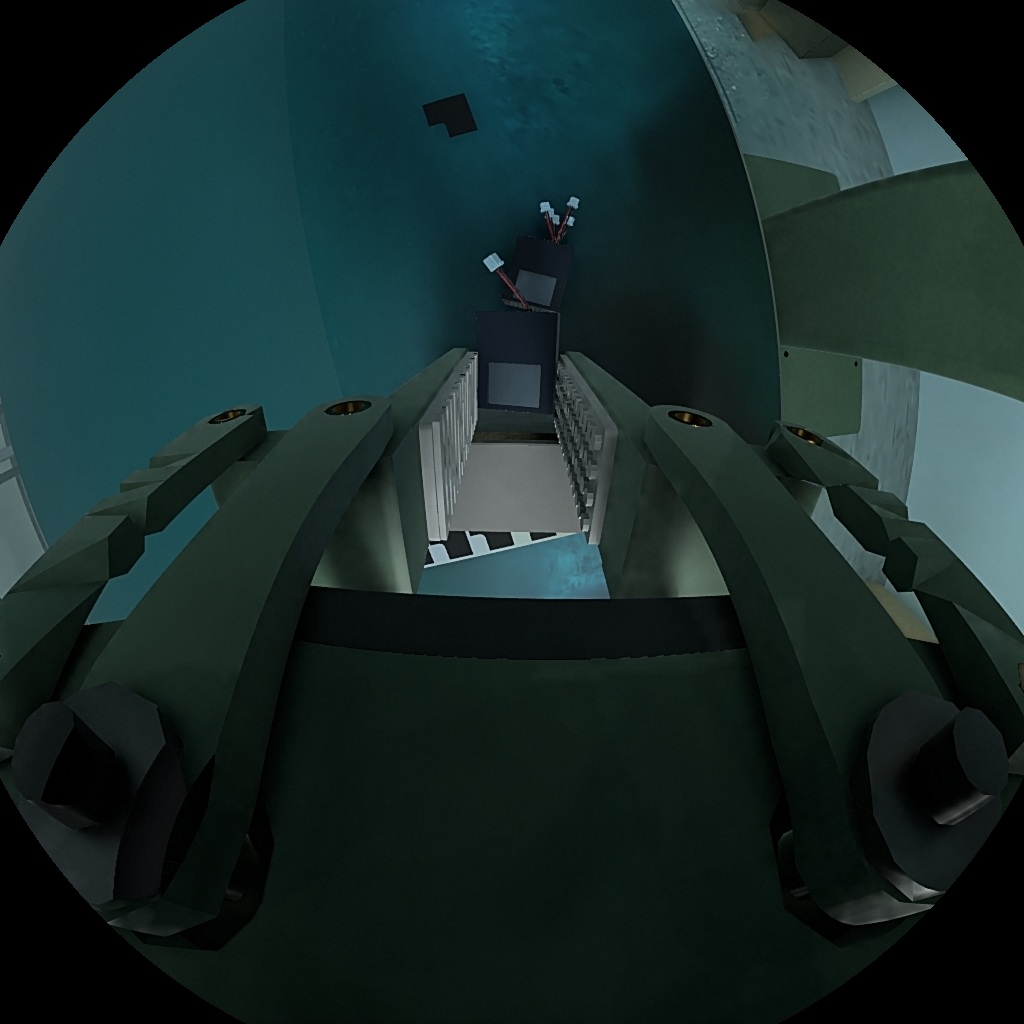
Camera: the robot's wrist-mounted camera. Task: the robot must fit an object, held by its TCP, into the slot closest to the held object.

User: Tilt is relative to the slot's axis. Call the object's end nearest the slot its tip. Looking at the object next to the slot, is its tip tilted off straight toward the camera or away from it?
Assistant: Its tip is tilted off away from the camera.
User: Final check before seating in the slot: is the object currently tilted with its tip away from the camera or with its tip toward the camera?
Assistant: It is tilted with its tip 2° away from the camera.
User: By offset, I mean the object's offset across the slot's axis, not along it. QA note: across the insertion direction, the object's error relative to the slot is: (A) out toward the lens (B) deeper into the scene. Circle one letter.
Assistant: A
